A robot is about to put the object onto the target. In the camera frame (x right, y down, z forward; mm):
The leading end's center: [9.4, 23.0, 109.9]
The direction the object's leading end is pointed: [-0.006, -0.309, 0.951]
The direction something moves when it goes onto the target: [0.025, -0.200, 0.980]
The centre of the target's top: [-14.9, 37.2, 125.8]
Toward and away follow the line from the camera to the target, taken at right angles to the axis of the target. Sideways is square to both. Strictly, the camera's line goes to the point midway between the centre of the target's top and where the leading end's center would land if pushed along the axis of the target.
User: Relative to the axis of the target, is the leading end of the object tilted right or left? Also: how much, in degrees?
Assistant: Left, 2 degrees
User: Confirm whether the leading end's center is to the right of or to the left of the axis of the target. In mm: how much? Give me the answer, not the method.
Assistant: Right, 22.7 mm
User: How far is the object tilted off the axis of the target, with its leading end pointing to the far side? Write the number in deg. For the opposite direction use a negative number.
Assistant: -6
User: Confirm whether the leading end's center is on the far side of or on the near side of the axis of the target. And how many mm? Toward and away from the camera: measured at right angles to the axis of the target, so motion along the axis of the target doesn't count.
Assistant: Near side, 19.5 mm
